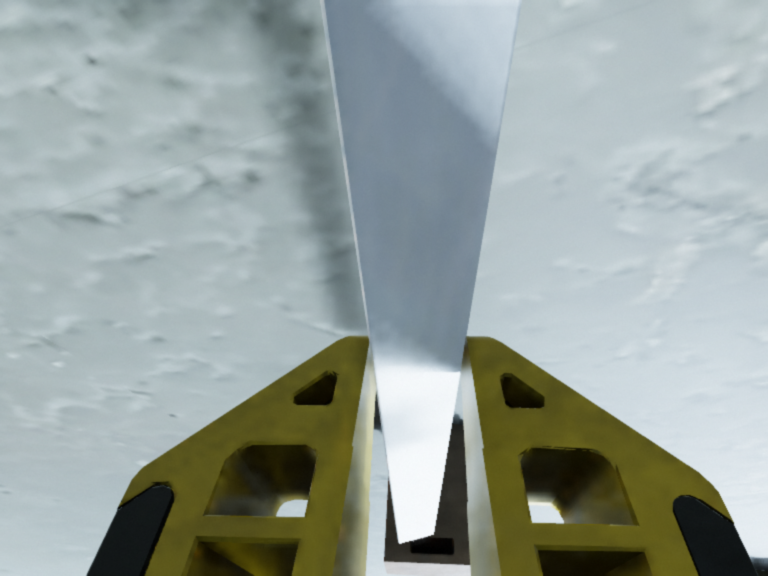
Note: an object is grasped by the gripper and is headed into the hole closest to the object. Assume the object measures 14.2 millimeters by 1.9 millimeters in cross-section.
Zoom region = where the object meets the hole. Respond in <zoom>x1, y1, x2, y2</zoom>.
<zoom>320, 436, 460, 576</zoom>
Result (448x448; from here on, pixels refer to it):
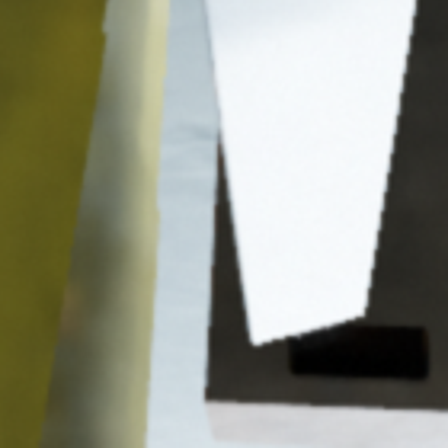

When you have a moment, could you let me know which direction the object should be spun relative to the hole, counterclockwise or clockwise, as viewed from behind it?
Clockwise

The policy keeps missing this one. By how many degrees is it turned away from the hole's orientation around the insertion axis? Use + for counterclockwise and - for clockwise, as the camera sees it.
17°

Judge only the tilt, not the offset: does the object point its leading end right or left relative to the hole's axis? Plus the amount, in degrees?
1 degree left

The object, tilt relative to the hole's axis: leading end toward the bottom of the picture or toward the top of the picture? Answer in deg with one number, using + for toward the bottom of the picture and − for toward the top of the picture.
-7

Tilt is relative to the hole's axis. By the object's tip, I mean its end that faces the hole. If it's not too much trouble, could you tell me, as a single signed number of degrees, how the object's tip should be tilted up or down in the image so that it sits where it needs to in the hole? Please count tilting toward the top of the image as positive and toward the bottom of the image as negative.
-7°

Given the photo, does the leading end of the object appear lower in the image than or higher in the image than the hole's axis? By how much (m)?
0.0061 m lower

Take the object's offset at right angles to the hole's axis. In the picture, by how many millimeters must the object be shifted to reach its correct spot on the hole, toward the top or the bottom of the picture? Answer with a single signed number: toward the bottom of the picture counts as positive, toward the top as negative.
-6.1 mm
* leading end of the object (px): (306, 322)
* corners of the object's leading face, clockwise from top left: (248, 329), (361, 298), (365, 314), (251, 345)
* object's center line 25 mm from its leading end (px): (307, 286)
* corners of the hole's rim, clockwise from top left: (289, 322), (429, 327), (429, 380), (288, 374)
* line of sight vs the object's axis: 8 degrees
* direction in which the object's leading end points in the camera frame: [0.04, 0.49, 0.87]

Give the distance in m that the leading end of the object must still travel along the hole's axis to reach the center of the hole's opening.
Hard to tell when looking along the axis: about 0.0220 to 0.0540 m. A side view would help.
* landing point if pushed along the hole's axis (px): (313, 398)
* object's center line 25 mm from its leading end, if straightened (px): (301, 258)
